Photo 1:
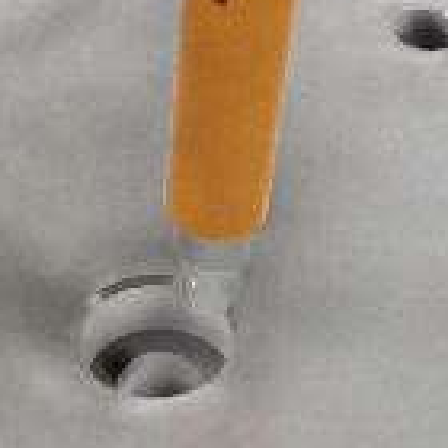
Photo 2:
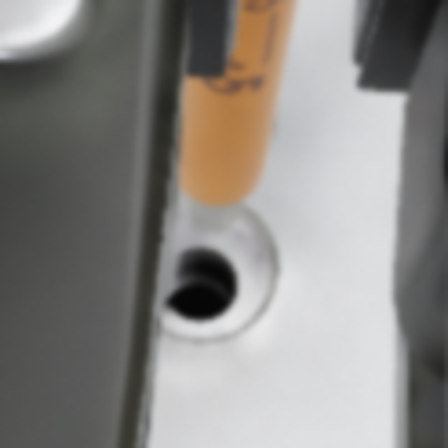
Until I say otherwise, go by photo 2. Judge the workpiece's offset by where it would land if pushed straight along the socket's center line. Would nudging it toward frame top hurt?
Yes

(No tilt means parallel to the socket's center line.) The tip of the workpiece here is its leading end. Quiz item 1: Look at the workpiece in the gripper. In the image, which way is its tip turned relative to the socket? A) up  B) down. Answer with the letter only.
B

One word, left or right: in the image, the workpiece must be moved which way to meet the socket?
left

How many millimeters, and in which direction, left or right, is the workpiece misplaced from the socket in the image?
0.6 mm, right
